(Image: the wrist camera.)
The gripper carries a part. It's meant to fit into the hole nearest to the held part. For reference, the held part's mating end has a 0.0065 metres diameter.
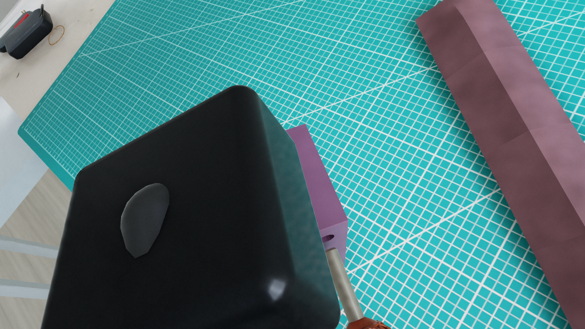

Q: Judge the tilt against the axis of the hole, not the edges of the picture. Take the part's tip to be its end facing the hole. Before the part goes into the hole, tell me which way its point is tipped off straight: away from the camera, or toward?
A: Toward
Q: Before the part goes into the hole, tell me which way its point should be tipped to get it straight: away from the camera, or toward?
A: Away
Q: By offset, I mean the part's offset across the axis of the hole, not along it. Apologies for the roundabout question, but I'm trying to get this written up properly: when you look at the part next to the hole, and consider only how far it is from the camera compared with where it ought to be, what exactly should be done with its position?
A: Move it closer to the camera
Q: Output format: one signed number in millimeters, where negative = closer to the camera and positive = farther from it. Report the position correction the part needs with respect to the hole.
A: -3.2
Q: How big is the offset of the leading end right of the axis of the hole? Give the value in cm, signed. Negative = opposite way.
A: -0.06
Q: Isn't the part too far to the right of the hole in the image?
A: No
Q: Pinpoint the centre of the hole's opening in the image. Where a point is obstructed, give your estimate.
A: (326, 238)
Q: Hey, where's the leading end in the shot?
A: (328, 249)
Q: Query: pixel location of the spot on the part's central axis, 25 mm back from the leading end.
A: (352, 310)
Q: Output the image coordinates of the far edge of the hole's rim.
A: (327, 241)
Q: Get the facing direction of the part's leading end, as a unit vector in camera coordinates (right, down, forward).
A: [-0.35, -0.89, 0.30]
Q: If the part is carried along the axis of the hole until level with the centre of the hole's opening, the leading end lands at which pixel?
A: (325, 241)
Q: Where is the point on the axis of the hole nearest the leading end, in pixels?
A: (329, 246)
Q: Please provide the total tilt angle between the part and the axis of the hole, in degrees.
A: 12.6°
